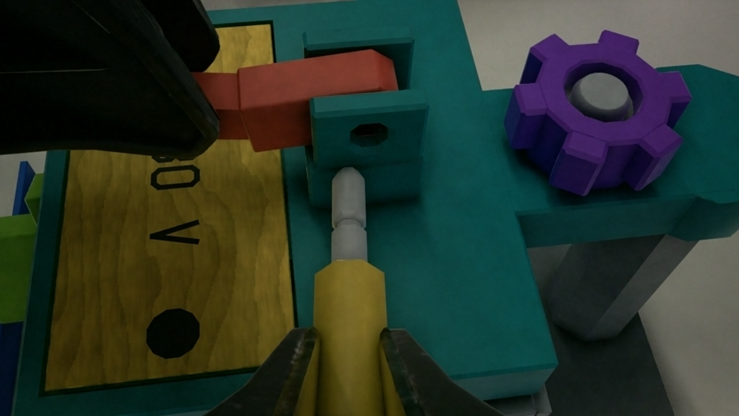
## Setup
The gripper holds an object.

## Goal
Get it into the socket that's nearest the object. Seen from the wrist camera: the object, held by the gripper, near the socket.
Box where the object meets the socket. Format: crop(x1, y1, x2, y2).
crop(200, 80, 450, 330)
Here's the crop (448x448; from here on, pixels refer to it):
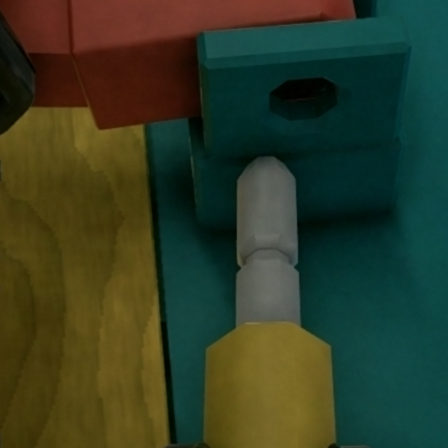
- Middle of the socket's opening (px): (305, 106)
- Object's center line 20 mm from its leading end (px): (267, 273)
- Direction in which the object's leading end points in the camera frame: [-0.03, -0.72, 0.69]
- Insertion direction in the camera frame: [-0.11, -0.85, 0.52]
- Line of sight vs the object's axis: 43°
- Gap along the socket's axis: 3.7 mm
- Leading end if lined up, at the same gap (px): (308, 128)
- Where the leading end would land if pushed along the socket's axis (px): (263, 147)
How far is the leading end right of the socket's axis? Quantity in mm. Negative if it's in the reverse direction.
-6.6
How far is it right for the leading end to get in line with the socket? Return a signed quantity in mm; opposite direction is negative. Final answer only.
6.6
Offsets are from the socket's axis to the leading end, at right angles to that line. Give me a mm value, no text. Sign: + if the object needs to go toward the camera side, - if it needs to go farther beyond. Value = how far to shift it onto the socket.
8.3
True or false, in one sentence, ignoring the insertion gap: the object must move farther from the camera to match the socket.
False, it must not move farther from the camera.
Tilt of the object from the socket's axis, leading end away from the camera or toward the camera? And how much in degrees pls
13° away
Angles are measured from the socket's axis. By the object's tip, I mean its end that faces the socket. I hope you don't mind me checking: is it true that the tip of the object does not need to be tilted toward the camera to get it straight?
No
